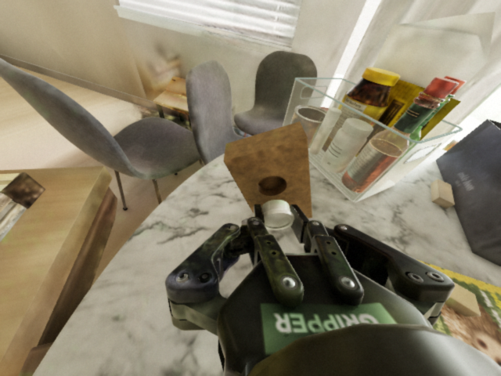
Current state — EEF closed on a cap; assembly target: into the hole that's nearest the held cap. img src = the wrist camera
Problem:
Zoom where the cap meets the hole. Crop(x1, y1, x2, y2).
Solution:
crop(230, 150, 330, 250)
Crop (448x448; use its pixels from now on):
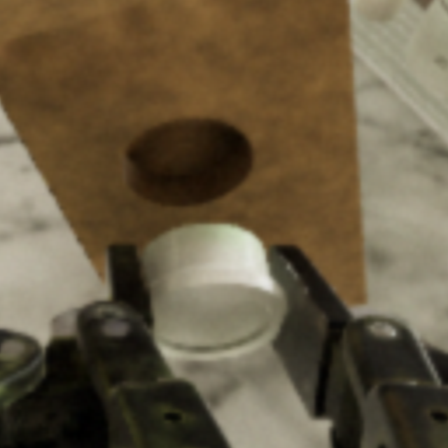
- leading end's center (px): (201, 259)
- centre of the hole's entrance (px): (187, 165)
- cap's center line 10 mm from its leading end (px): (206, 297)
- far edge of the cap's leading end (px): (205, 291)
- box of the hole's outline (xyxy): [121, 117, 253, 206]
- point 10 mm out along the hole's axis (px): (191, 198)
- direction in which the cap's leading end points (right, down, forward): [-0.02, -0.76, 0.65]
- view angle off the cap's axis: 57°
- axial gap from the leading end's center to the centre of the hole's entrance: 17.1 mm
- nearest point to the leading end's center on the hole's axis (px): (195, 223)
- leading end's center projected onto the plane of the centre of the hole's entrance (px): (193, 202)

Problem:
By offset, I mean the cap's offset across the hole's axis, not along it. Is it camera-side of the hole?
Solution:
No.
